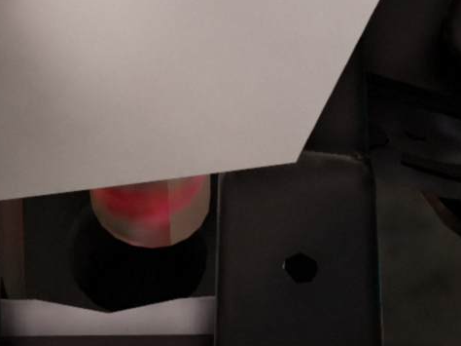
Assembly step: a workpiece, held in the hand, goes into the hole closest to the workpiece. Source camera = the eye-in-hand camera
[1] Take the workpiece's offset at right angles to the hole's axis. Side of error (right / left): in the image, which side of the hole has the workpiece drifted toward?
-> Right
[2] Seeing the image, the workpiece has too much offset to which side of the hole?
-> The right
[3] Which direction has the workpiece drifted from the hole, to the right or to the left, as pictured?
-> It has drifted to the right.
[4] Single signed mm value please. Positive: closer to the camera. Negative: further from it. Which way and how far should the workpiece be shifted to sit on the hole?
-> 7.2
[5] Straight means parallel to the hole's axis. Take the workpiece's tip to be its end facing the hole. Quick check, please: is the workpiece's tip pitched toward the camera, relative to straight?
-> Yes
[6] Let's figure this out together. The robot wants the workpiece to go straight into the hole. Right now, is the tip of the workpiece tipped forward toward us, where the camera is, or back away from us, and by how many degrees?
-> Forward toward us, 7.2 degrees.
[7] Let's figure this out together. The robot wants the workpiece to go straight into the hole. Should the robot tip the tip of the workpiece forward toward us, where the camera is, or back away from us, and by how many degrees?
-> Back away from us, 7.2 degrees.
